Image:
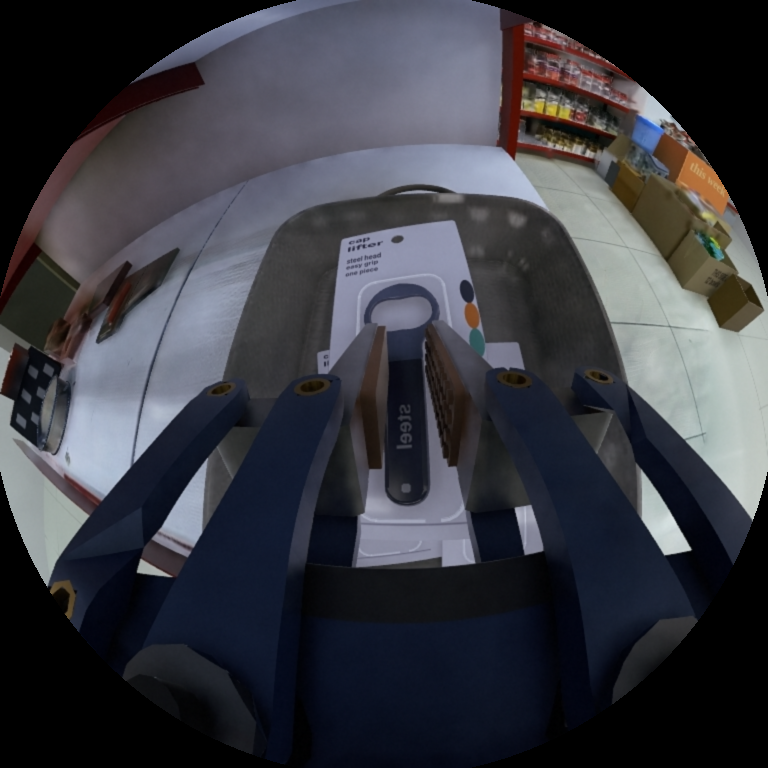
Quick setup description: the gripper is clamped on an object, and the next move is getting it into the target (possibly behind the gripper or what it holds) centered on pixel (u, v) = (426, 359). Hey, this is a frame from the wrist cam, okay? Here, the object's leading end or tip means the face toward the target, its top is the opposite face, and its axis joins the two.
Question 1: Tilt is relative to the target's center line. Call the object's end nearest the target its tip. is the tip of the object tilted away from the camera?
yes
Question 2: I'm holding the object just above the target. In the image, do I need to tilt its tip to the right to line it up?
No
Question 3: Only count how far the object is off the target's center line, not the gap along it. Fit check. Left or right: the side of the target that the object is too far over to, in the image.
Left
